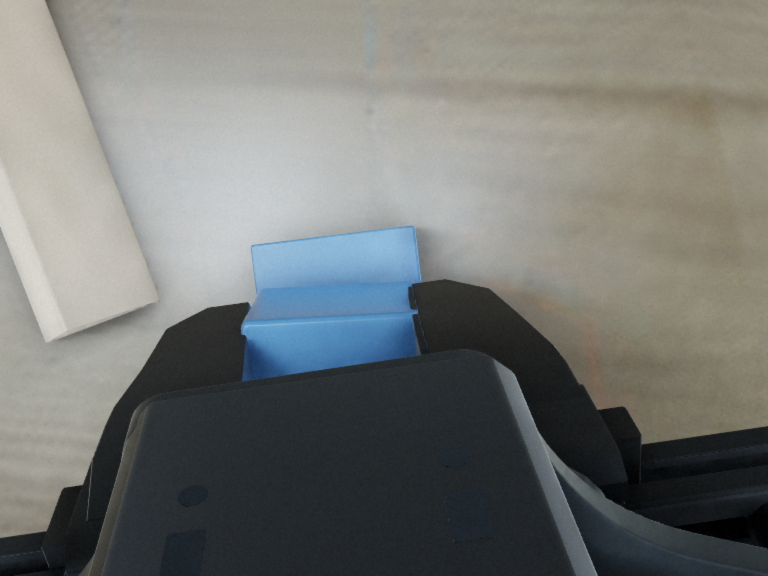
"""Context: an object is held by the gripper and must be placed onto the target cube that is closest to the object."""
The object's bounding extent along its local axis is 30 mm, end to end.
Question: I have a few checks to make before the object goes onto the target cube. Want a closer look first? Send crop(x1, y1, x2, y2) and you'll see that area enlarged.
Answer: crop(110, 136, 550, 576)
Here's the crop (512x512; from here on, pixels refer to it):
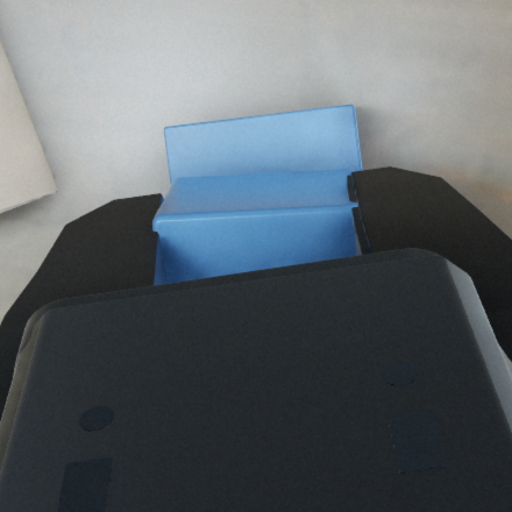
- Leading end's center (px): (270, 267)
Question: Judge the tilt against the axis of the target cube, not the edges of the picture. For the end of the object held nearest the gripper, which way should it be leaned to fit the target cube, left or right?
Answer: left
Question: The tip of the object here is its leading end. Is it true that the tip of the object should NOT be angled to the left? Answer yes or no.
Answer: yes
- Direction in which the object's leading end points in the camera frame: [-0.06, -0.15, 0.99]
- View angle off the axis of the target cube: 7 degrees
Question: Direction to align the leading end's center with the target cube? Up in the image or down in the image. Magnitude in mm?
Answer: Up, 7.6 mm
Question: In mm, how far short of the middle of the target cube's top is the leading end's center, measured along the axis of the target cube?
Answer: Hard to tell from nearly end-on: about 0 to 17 mm. A look from the side would help.
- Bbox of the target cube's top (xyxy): [161, 102, 378, 322]
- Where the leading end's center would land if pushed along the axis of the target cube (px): (271, 264)
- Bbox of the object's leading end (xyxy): [171, 167, 364, 364]
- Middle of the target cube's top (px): (270, 213)
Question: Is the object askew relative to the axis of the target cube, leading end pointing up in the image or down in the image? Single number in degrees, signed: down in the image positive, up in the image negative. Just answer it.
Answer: -5
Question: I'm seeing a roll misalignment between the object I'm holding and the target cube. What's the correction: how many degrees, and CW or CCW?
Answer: 4° CCW
